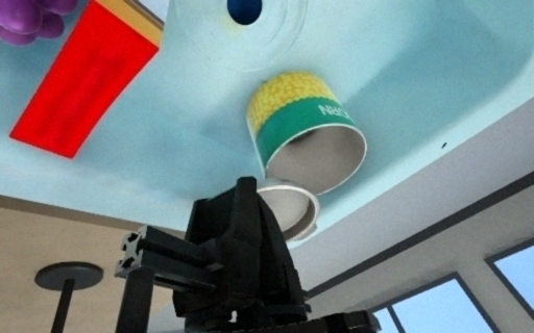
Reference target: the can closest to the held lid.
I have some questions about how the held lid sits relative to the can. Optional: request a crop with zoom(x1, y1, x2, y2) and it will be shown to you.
zoom(130, 20, 440, 330)
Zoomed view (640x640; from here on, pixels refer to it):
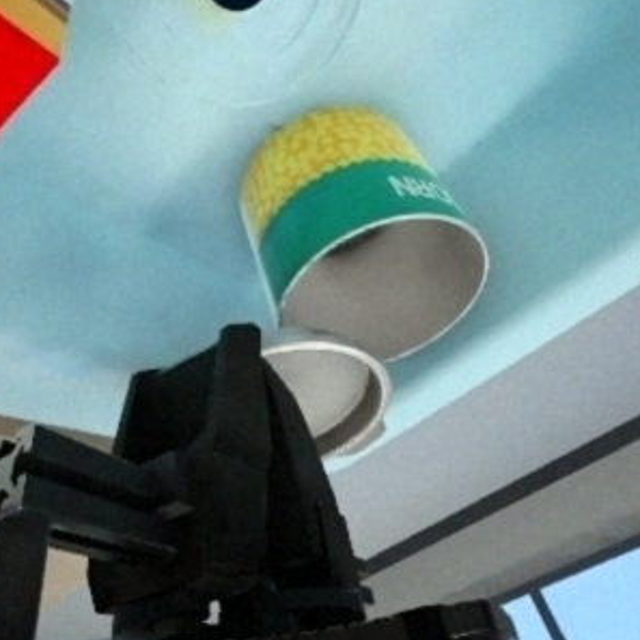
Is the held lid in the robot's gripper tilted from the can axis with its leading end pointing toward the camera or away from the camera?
Away
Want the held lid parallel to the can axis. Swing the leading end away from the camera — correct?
No
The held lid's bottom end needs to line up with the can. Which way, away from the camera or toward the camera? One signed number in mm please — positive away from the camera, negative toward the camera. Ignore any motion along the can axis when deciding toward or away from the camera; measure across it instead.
-7.9
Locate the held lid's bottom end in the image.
[273, 394]
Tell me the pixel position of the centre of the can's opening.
[384, 303]
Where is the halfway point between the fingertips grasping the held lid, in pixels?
[218, 358]
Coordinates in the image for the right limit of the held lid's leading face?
[367, 359]
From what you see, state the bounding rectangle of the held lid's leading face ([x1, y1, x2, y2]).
[173, 325, 368, 448]
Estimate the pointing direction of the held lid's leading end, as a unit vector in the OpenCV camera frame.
[-0.22, -0.69, 0.69]
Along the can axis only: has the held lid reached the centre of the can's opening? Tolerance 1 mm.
No
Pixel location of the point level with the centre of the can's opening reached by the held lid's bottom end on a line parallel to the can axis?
[265, 364]
